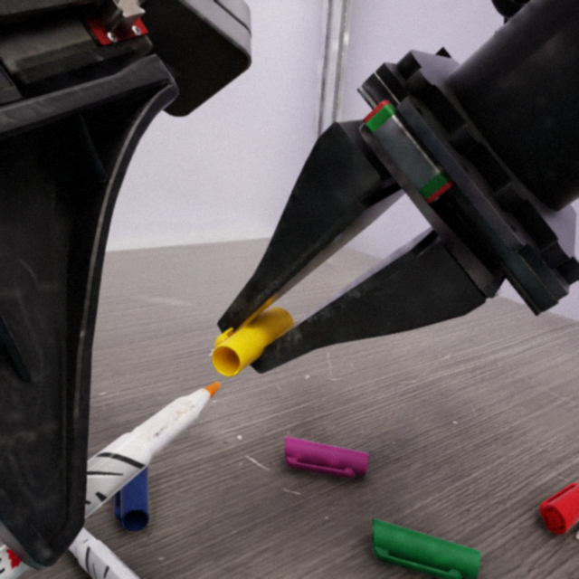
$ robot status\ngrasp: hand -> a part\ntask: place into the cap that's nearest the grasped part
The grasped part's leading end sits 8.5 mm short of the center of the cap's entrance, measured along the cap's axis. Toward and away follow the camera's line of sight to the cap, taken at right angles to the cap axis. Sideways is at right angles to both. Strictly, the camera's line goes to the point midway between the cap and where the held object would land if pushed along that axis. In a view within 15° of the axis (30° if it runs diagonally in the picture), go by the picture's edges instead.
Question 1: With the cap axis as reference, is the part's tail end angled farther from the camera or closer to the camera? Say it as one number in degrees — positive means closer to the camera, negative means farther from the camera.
-8
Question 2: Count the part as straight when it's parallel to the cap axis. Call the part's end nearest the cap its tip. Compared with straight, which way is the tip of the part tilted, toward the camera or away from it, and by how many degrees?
Toward the camera, 8°
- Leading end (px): [219, 383]
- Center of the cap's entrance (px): [226, 361]
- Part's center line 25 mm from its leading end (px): [165, 426]
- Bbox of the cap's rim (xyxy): [213, 347, 239, 374]
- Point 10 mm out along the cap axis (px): [210, 373]
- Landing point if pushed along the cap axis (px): [232, 373]
